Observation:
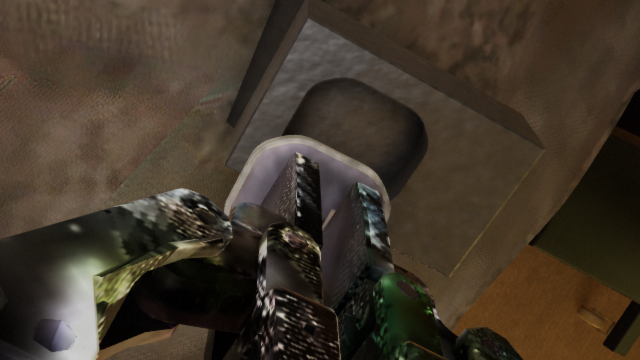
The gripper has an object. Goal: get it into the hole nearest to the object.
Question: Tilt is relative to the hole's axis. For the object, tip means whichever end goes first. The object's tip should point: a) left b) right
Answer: b

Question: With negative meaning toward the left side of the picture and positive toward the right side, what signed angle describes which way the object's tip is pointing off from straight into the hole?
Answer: -6°

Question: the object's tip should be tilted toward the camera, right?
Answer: yes

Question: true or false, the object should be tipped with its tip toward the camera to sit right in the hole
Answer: true

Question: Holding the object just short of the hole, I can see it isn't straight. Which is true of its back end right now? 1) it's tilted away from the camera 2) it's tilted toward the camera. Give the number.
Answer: 2

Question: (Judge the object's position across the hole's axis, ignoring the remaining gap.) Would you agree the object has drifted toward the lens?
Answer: No

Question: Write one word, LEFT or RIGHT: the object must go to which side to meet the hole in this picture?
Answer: RIGHT

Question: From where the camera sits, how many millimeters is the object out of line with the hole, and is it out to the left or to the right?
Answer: 14 mm, to the left
